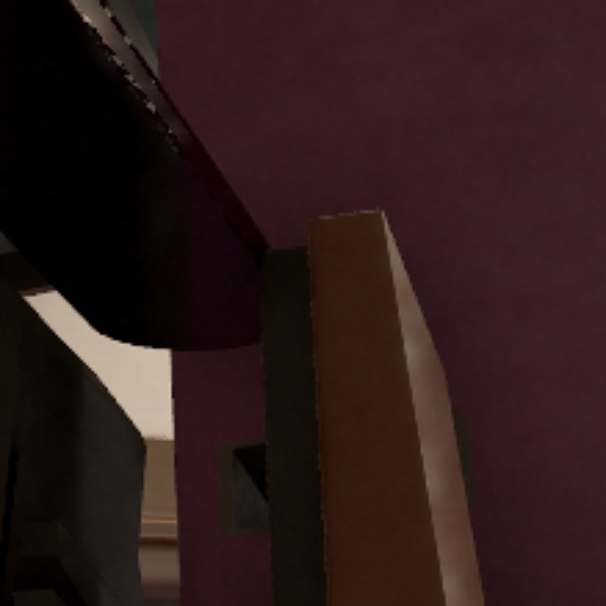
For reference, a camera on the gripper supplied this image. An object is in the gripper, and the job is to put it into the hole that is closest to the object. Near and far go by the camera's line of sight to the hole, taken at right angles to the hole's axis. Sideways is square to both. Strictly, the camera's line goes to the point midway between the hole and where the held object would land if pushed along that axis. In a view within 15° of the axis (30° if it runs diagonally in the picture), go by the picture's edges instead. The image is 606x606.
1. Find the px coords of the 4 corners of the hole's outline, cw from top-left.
(231, 447), (450, 416), (459, 500), (235, 530)

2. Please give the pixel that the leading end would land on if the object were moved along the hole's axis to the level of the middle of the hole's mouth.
(313, 494)

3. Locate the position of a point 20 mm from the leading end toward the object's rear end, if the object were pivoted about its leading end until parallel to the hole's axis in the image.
(131, 198)

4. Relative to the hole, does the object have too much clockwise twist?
Yes.

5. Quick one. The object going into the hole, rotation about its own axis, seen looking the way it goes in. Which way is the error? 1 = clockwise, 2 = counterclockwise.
1

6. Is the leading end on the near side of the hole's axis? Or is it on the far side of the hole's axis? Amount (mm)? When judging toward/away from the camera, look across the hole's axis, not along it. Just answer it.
0.2 mm to the near side

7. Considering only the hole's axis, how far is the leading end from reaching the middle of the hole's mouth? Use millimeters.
32.1 mm

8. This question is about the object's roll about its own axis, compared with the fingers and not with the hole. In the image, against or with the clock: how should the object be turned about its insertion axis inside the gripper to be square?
against the clock

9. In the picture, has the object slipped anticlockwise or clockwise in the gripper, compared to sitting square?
clockwise

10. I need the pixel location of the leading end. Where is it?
(215, 334)

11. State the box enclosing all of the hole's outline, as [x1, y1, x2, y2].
[231, 416, 459, 530]

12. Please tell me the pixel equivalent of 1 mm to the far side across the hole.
12.5

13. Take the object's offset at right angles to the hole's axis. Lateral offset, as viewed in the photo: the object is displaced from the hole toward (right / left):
Left

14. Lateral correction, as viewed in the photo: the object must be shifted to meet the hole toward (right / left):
Right

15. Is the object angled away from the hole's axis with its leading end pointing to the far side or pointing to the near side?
far side

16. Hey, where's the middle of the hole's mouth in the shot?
(343, 473)

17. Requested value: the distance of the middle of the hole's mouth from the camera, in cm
17.0 cm
